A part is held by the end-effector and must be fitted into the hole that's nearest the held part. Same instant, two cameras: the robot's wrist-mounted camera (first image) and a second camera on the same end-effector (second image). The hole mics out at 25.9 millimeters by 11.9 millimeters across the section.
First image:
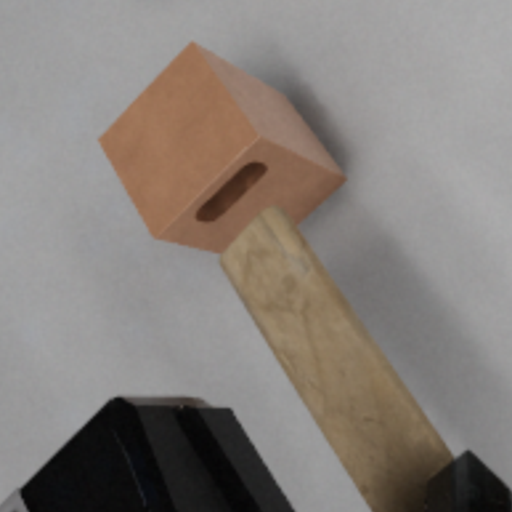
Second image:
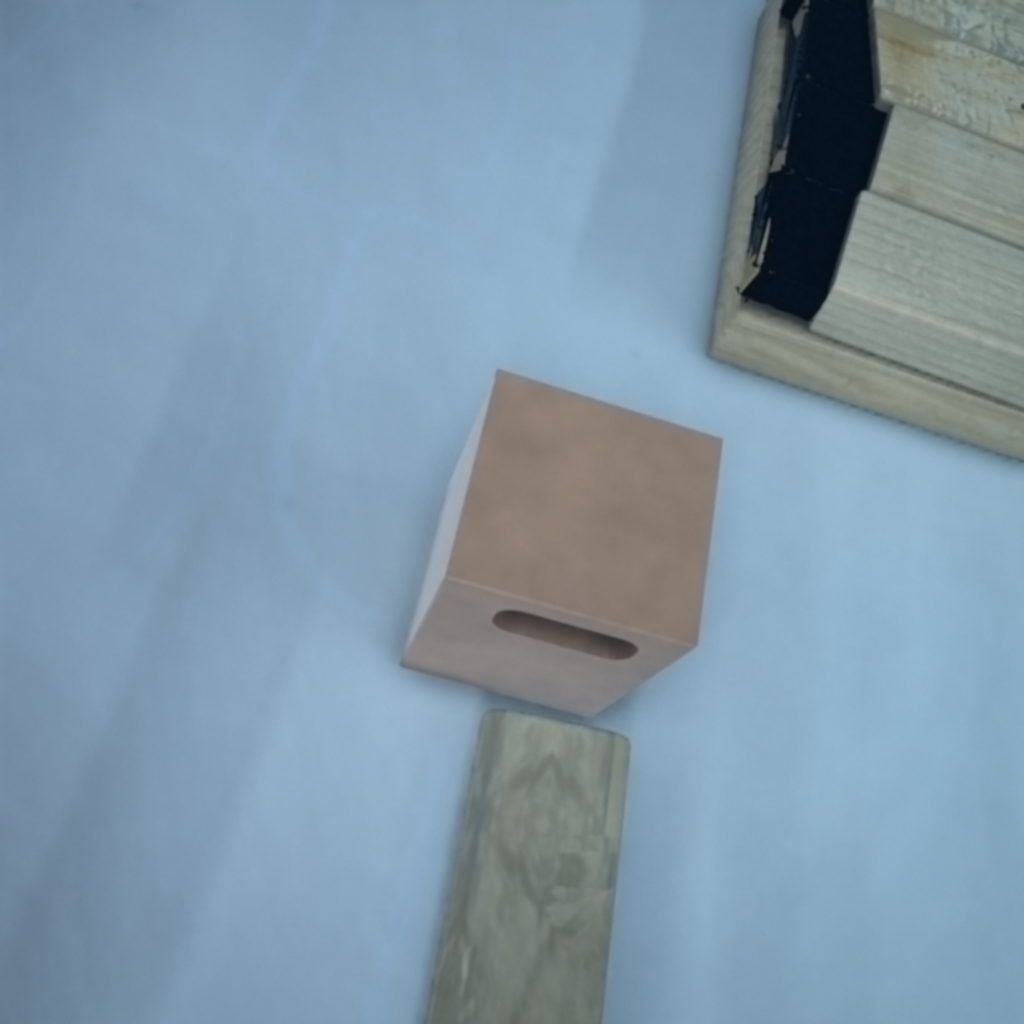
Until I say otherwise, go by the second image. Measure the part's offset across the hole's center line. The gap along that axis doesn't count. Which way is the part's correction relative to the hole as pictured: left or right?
Left

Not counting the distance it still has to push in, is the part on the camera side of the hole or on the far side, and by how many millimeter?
On the camera side, 5.6 mm.

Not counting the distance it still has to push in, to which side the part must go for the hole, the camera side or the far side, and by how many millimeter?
To the far side, 5.6 mm.

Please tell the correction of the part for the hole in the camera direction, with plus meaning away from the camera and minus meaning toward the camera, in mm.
+5.6 mm

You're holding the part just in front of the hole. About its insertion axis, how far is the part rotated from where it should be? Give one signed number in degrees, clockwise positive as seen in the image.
-6°

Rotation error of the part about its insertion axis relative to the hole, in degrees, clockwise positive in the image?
-6

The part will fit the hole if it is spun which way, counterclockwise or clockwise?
clockwise

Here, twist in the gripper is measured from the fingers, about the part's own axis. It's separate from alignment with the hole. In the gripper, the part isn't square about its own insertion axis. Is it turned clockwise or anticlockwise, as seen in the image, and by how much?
anticlockwise, 6°

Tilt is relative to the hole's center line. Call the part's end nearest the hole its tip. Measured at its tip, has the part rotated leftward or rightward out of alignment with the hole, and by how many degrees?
Leftward, 2°

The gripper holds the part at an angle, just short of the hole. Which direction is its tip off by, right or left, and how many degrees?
Left, 2 degrees

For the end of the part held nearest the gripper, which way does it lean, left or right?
right

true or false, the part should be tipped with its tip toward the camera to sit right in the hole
true
